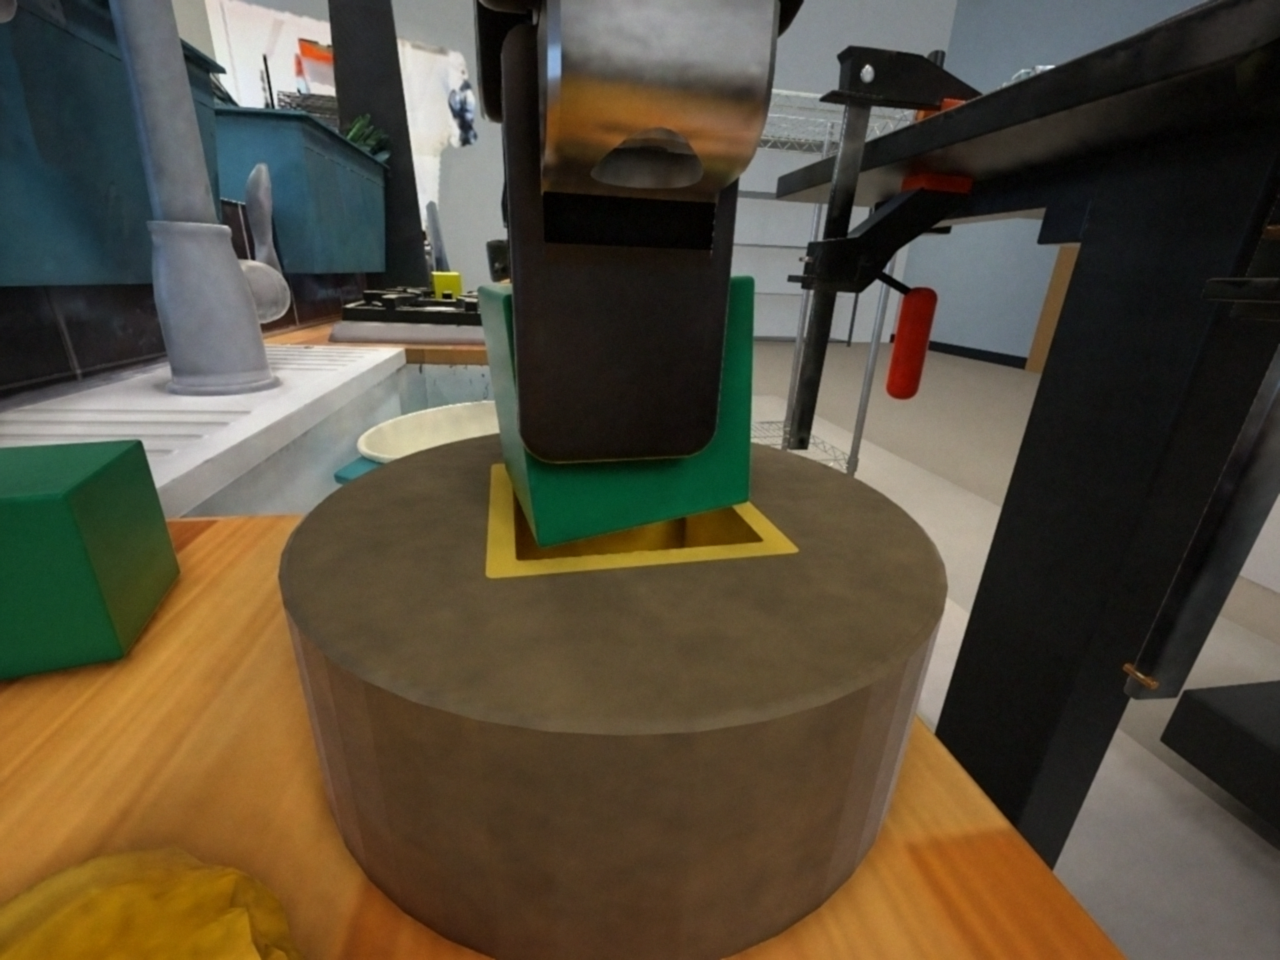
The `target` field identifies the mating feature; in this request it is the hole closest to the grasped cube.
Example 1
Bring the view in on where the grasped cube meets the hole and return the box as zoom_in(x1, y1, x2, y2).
zoom_in(400, 270, 930, 800)
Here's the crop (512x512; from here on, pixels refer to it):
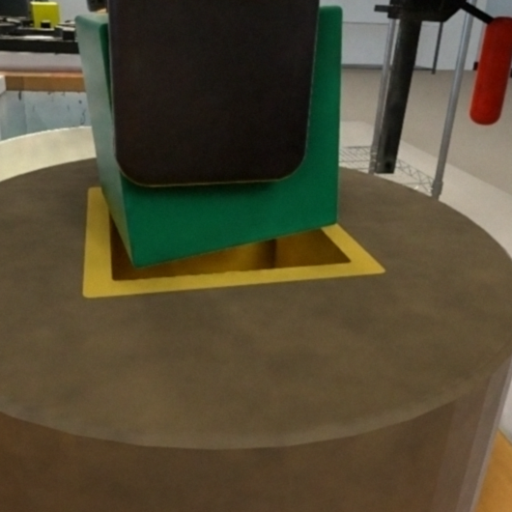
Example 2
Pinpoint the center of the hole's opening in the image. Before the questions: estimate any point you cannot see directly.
(214, 223)
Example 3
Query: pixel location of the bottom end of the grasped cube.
(208, 208)
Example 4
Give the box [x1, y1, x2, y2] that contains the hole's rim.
[107, 185, 353, 281]
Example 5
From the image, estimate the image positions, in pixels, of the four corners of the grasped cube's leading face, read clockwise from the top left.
(101, 194), (257, 167), (339, 225), (134, 271)
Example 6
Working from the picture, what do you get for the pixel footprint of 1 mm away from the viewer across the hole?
2.5
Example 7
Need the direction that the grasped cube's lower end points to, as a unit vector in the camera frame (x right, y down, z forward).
[0.05, 0.92, 0.38]
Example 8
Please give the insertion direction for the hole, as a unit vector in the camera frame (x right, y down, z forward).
[-0.04, 0.93, 0.36]
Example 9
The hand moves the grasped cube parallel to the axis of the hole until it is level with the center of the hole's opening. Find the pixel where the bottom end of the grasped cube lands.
(208, 219)
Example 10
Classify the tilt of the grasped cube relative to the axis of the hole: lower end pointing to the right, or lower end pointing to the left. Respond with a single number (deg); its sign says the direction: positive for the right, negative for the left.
5
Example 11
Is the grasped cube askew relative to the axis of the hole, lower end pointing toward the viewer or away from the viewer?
away
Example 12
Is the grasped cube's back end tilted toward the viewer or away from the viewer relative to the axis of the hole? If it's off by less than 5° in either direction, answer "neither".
neither
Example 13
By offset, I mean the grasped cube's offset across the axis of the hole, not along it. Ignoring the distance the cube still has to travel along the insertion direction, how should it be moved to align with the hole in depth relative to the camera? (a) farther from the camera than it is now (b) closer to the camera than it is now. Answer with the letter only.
b
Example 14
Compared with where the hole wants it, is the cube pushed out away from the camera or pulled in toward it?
Pushed out
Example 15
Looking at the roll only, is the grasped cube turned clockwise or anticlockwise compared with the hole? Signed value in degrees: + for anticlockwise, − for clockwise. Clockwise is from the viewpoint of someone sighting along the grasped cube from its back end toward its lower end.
7
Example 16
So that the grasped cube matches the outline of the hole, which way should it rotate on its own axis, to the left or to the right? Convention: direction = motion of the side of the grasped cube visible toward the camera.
left
